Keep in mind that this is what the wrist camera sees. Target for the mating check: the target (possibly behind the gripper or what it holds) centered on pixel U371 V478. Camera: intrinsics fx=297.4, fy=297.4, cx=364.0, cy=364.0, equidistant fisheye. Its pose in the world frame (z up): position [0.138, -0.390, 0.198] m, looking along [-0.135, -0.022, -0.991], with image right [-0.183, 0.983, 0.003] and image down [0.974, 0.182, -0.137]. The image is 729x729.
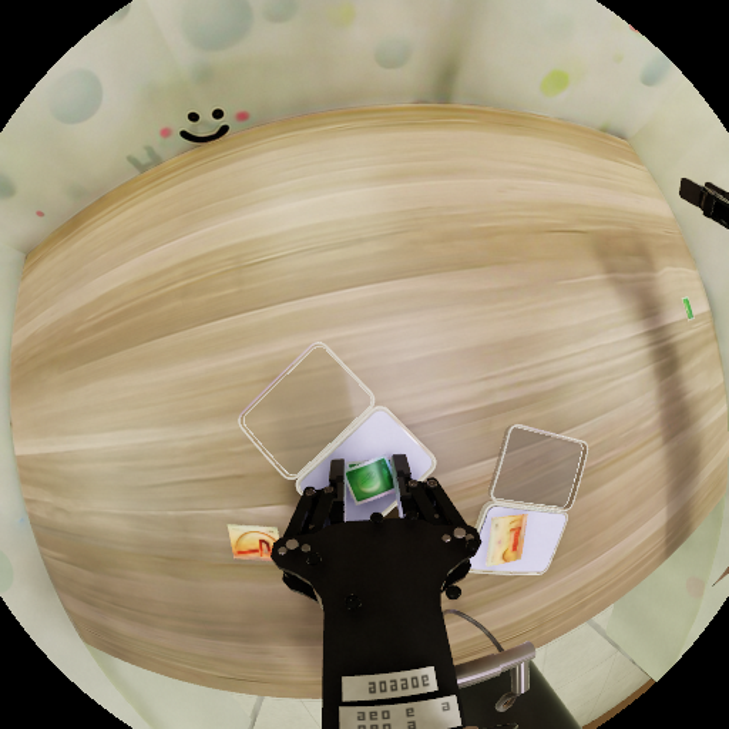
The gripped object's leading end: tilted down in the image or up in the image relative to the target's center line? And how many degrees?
Hard to tell from this view: probably between 15 degrees up and 15 degrees down. I'd look again from closer, or from another side.
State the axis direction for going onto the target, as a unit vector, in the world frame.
[0.00, 0.00, -1.00]
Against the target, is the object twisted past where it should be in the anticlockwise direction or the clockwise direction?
anticlockwise
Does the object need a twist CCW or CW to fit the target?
It needs a 15° twist CW.
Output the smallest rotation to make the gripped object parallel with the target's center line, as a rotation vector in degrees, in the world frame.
[0, 1, 0]
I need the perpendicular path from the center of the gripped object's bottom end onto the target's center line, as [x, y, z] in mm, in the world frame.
[-0.2, 0.4, 0.0]
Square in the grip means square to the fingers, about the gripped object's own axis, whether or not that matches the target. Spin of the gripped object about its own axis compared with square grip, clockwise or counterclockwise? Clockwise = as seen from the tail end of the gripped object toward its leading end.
counterclockwise
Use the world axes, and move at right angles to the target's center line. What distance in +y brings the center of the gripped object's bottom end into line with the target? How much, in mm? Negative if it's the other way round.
0.4
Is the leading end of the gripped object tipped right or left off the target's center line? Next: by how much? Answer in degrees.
Can't tell exactly from this view: probably between 15 degrees left and 15 degrees right. I'd look again from closer, or from another side.
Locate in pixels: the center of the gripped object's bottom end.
(370, 479)
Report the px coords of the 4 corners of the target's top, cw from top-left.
(345, 461), (392, 456), (396, 493), (350, 498)
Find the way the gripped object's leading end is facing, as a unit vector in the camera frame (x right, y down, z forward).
[-0.01, 0.16, 0.99]
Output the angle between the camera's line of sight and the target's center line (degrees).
14 degrees
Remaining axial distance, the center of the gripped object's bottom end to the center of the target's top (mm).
Unclear from nearly end-on: about 0 to 19 mm. A side view would help.
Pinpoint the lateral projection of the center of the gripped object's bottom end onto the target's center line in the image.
(371, 479)
